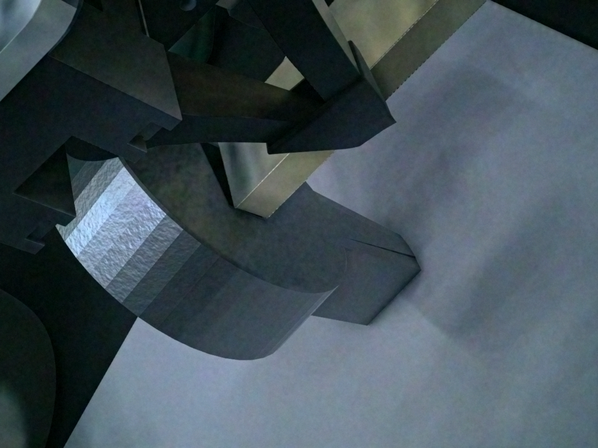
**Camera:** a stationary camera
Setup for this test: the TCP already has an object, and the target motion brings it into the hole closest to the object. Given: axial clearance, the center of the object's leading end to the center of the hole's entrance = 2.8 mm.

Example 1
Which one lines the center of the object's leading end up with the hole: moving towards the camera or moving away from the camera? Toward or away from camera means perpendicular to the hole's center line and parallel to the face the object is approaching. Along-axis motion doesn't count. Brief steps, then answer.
Leading end at [240, 178], hole at [229, 177]
Gap along the axis ≈ 2.8 mm
Pushed straight in, it lands at [234, 186]
Its miss has a component of 3.8 px towards the camera
Scale that way ≈ 1.53 px/mm
Offset = 3.8 / 1.53 = 2.5 mm
Answer: Away
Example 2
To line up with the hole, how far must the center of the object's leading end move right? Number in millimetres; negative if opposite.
-2.2
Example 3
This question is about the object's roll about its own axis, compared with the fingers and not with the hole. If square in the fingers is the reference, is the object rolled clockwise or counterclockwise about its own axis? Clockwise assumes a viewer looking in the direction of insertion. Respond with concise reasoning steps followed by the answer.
Across its leading end, its midline runs from [224, 172] to [256, 183]
Square in the fingers, that would run from [225, 173] to [256, 183]
So it's rolled about 2° clockwise
Answer: Clockwise
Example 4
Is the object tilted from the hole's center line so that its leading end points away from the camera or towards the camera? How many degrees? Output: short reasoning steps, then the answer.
If it were straight, the object would be seen about 68° from end-on
It's seen about 58° from end-on
Its tail end leans 68 - 58 = 10° towards the camera, so its leading end points away from the camera
Answer: 10° away
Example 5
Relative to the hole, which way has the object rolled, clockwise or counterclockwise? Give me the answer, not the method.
Clockwise
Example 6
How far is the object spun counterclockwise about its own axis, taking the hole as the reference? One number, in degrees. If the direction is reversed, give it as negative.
-2
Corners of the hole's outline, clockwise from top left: [197, 138], [230, 152], [262, 217], [229, 205]
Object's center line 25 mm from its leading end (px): [301, 113]
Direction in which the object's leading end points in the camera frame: [-0.61, 0.60, 0.52]
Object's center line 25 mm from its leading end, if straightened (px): [302, 105]
